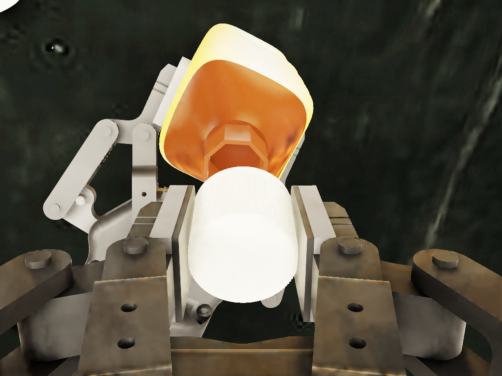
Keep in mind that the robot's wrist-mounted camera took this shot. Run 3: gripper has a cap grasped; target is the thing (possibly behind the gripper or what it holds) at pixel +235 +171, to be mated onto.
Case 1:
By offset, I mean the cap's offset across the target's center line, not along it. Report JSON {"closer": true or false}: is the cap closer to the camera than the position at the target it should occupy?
{"closer": false}

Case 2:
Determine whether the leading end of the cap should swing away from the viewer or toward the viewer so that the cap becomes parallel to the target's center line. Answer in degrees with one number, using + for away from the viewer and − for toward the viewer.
+9

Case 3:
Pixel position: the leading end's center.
[243, 209]

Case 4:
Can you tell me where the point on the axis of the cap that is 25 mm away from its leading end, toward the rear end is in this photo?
[243, 261]

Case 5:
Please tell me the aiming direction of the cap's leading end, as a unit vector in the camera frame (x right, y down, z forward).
[-0.02, -0.50, 0.87]

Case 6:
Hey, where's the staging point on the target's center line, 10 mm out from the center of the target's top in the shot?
[235, 181]

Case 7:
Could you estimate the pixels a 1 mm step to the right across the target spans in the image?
2.9

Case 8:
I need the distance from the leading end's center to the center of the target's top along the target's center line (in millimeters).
28.3 mm

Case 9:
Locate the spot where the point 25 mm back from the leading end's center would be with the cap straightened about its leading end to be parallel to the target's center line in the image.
[244, 248]

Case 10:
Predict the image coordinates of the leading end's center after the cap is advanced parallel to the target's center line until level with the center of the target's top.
[242, 177]
